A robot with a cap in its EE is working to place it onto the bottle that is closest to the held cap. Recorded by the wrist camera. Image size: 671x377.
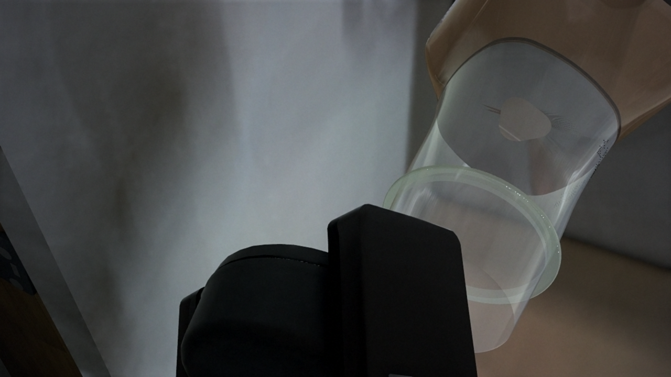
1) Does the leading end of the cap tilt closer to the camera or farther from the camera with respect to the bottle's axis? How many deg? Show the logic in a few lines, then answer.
If it were straight, the cap would be seen about 60° from end-on
It's seen about 60° from end-on
Its rear end leans 60 - 60 = 0°
Answer: 0 degrees

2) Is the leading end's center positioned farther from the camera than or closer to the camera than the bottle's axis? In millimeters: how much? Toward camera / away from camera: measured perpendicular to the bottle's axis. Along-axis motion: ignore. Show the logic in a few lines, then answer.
Leading end at (320, 318), bottle at (434, 302)
Gap along the axis ≈ 18.8 mm
Pushed straight on, it lands at (366, 243)
Its miss has a component of 18.3 px closer to the camera
Scale that way ≈ 3.09 px/mm
Offset = 18.3 / 3.09 = 5.9 mm
Answer: Closer, 5.9 mm

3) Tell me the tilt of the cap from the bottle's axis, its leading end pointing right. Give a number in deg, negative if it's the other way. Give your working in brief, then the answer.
Leading end at (320, 318)
10 mm back along its center line: (301, 368)
If it were straight, that would be at (292, 364)
The difference has a component of 9.9 px right
At about 6.15 px/mm, that's 9.9 / 6.15 = 1.6 mm
Its rear end leans asin(1.6 / 10) = 9° that way, so its leading end points left
Answer: -9

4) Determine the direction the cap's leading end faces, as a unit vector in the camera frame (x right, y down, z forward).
[0.30, -0.70, 0.65]

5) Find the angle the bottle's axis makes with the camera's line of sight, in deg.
55 degrees
